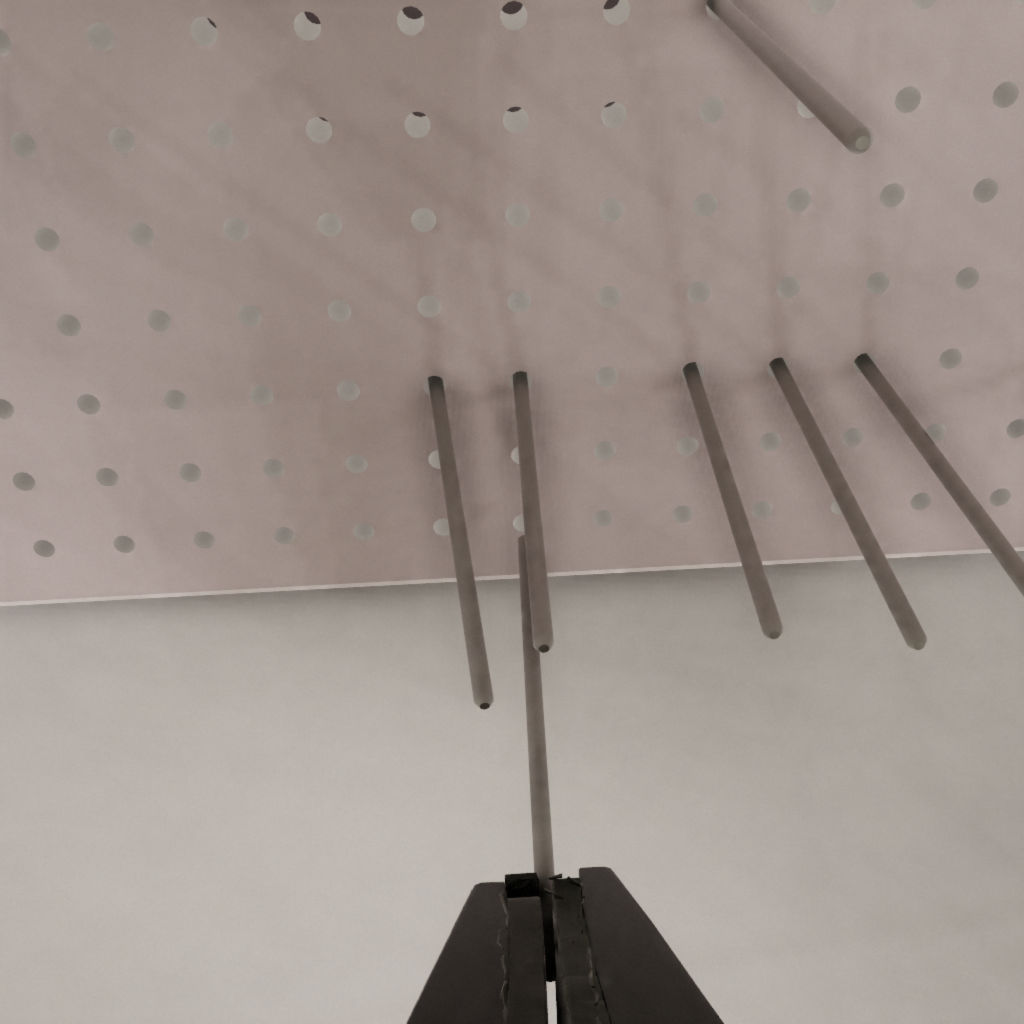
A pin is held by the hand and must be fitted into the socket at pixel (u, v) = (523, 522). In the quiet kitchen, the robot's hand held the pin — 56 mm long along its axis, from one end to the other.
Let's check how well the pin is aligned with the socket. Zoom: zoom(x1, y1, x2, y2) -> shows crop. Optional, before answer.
zoom(340, 390, 640, 690)
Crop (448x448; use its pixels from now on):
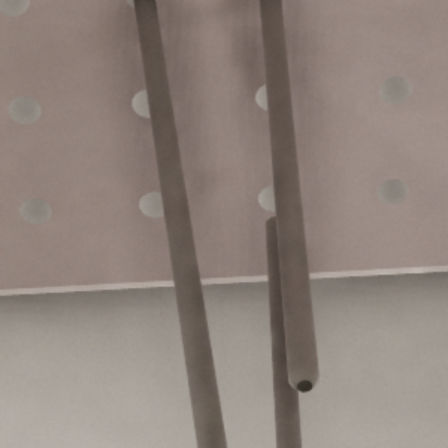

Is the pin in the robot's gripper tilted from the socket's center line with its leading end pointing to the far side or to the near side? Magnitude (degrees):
Near side, 3°

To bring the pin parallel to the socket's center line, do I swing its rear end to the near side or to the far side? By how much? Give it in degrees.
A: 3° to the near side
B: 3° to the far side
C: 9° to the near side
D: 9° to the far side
A

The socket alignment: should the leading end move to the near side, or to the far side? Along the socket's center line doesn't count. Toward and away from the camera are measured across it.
Far side

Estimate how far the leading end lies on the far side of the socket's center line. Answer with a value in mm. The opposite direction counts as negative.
-4

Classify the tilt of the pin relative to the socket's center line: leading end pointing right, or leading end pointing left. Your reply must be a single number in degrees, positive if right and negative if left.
1
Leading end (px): [275, 220]
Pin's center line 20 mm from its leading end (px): [286, 399]
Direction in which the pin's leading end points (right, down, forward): [-0.03, -0.59, 0.81]
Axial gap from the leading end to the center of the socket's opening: 9 mm
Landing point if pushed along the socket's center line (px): [271, 160]
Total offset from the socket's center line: 4 mm
